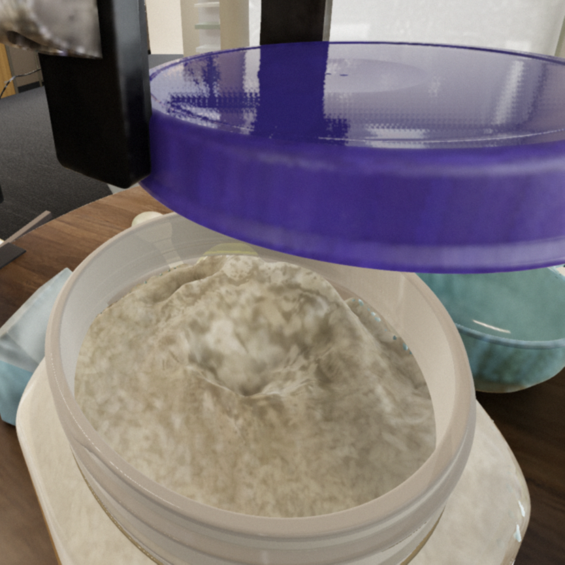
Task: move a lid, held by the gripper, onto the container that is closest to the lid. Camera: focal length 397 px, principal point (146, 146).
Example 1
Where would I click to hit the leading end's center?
(329, 137)
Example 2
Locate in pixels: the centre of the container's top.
(236, 296)
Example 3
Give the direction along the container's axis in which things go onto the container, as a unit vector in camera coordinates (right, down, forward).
[0.09, 0.93, 0.36]
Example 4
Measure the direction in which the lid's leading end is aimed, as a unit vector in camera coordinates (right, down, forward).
[0.08, 0.92, 0.37]
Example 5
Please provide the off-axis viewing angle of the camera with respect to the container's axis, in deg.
48°
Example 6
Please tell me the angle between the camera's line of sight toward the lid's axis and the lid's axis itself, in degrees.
69°
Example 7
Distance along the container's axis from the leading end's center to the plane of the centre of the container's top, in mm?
32.0 mm
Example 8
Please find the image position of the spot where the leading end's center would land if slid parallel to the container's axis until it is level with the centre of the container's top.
(320, 251)
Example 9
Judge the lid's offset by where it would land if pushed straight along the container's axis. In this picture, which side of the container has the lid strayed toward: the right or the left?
It has strayed toward the right.
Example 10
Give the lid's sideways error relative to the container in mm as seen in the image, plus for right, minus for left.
+19.2 mm
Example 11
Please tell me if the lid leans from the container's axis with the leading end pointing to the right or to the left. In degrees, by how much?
Left, 1°
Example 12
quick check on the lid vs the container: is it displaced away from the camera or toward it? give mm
away from the camera, 20.9 mm
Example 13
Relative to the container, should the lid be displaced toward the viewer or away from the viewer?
Toward the viewer
